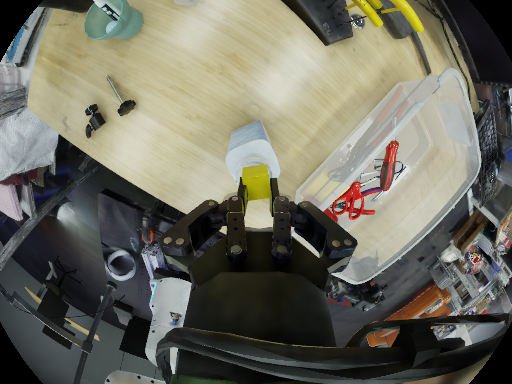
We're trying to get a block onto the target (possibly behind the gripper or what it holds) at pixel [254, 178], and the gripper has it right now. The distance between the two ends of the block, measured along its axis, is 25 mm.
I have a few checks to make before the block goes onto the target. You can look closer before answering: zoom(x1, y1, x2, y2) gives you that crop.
zoom(200, 130, 300, 230)
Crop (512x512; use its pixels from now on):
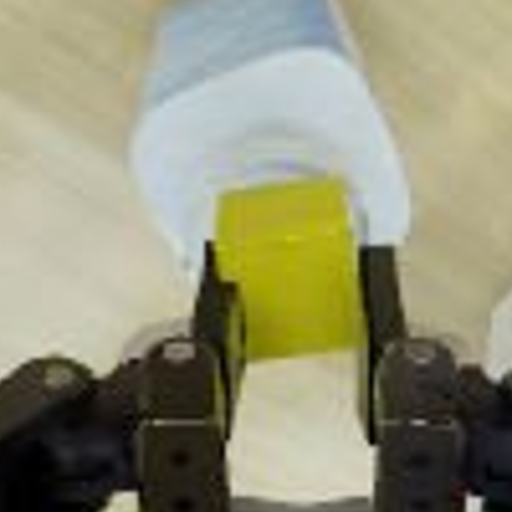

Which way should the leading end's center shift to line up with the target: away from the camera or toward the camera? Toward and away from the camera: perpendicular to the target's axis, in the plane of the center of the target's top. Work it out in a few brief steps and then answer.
Leading end at (287, 237), target at (278, 247)
Gap along the axis ≈ 3.0 mm
Pushed straight on, it lands at (286, 231)
Its miss has a component of 16.1 px toward the camera
Scale that way ≈ 4.24 px/mm
Offset = 16.1 / 4.24 = 3.8 mm
Final answer: away

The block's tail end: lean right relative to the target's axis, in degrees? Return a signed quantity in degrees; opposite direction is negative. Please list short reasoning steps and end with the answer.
Leading end at (287, 237)
20 mm back along its center line: (291, 285)
If it were straight, that would be at (291, 287)
The difference has a component of 0.0 px left
At about 5.33 px/mm, that's 0.0 / 5.33 = 0.0 mm
Its tail end leans asin(0.0 / 20) = 0° that way
Final answer: 0

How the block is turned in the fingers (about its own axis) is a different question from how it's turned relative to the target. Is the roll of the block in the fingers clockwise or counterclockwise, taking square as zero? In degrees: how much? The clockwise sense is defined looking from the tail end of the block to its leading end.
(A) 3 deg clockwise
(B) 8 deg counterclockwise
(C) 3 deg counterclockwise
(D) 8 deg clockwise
B
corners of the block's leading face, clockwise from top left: (217, 191), (340, 173), (354, 282), (237, 298)
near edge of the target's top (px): (272, 161)
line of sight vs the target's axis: 28 deg
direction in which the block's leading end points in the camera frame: [-0.03, -0.52, 0.85]
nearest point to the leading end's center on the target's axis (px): (279, 254)
